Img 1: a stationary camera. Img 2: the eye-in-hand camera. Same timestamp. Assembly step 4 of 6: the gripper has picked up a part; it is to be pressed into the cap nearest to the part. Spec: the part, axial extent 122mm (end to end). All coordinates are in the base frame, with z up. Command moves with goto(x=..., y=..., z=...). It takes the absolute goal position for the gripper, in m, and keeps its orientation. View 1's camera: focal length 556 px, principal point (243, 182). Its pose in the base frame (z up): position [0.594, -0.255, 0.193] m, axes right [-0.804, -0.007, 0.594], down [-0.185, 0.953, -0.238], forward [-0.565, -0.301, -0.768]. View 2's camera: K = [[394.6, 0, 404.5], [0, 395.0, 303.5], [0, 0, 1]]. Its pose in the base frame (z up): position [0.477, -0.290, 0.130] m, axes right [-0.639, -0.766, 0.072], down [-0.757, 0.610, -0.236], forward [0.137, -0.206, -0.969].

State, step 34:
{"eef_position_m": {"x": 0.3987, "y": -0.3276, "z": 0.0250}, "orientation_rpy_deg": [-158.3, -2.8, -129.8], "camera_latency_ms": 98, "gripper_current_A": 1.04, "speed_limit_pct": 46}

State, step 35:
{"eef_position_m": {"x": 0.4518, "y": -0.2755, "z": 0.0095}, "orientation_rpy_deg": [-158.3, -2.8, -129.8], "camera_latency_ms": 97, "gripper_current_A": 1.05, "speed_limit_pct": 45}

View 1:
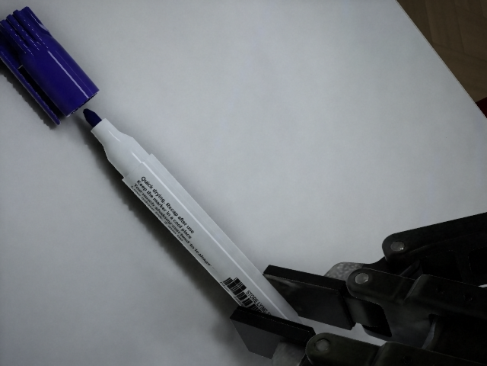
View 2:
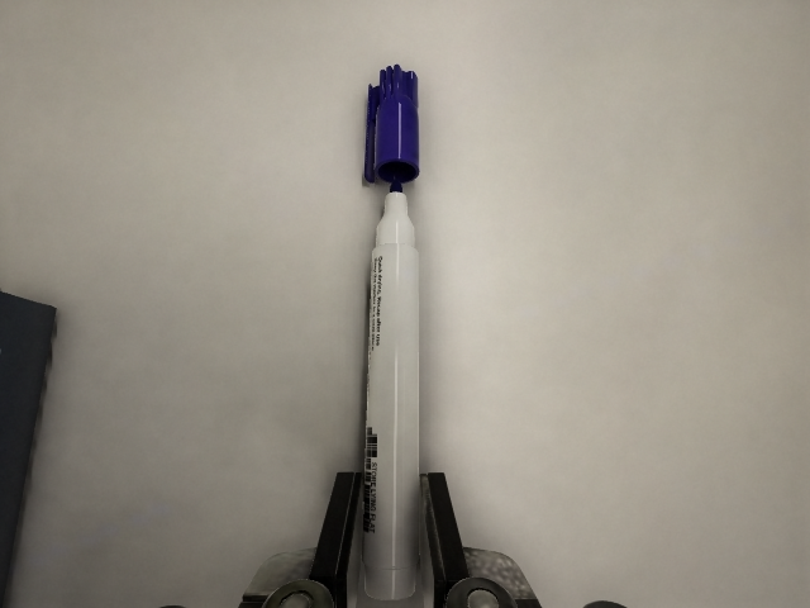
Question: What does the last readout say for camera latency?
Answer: 97 ms
